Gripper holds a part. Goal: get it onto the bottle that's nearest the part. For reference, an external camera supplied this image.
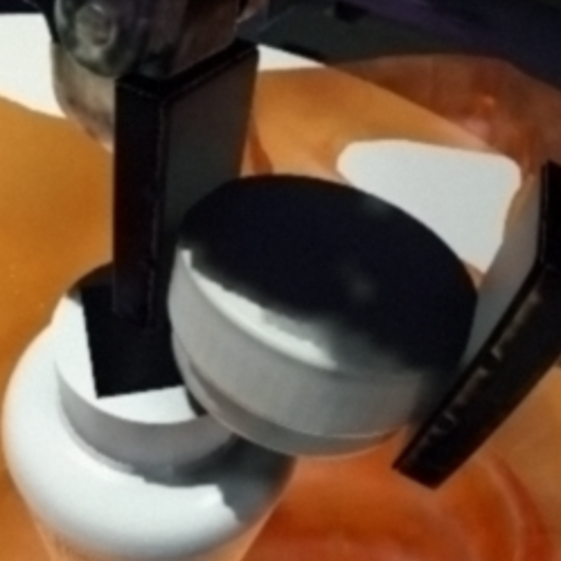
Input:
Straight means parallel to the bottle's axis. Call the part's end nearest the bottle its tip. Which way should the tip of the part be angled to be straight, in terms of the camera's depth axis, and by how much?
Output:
Away from the camera, 8°

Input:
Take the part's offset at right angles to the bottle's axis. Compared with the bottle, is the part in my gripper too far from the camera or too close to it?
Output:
It's too close to the camera.

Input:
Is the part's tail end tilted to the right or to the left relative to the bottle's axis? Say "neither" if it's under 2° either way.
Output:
Right

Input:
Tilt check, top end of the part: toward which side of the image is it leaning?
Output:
Right
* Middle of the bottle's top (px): [157, 329]
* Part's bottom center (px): [300, 349]
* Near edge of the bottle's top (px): [127, 420]
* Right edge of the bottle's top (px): [264, 351]
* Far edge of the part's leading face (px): [303, 273]
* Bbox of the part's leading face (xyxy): [172, 268, 417, 458]
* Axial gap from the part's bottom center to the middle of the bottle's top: 4.0 mm
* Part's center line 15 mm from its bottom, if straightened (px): [327, 274]
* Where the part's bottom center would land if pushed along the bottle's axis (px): [294, 366]
